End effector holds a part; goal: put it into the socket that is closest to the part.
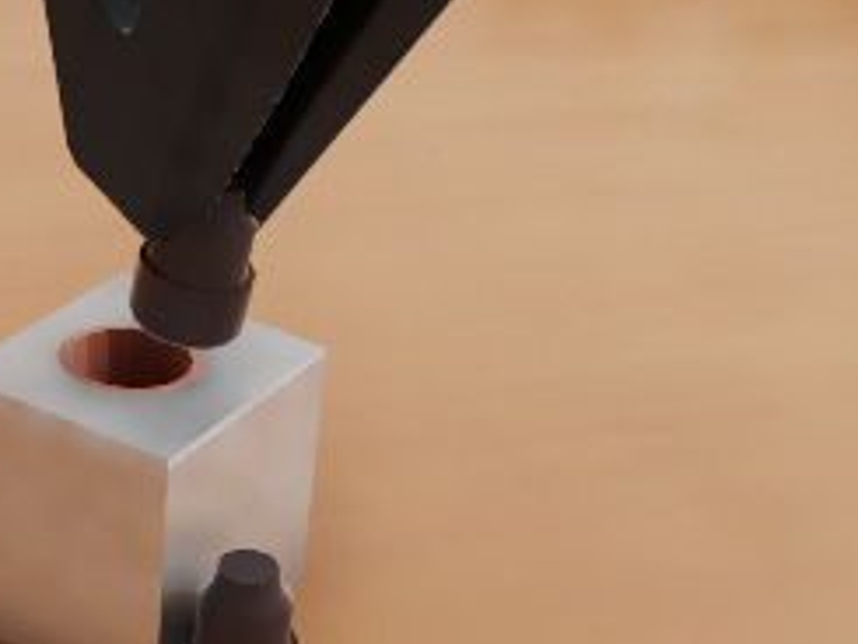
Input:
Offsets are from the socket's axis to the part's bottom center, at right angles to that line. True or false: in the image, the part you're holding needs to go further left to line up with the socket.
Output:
True
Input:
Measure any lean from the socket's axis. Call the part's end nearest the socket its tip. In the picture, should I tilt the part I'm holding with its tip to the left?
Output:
No
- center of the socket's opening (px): (131, 357)
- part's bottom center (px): (183, 325)
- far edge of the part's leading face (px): (185, 297)
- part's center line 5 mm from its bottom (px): (196, 269)
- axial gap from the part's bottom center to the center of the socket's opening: 3.3 mm
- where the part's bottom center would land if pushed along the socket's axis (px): (181, 362)
